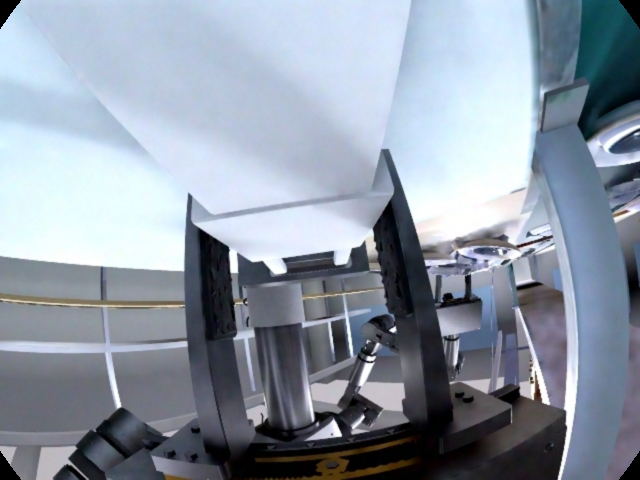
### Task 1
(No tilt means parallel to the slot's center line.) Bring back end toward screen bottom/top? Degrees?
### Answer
Toward screen bottom, 4.6°
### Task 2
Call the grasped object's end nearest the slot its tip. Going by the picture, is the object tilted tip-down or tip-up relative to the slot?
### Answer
tip-down
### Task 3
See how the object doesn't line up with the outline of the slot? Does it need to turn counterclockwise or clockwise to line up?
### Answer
clockwise
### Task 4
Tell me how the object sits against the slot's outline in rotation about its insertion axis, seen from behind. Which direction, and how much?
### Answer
Counterclockwise, 1.9 degrees
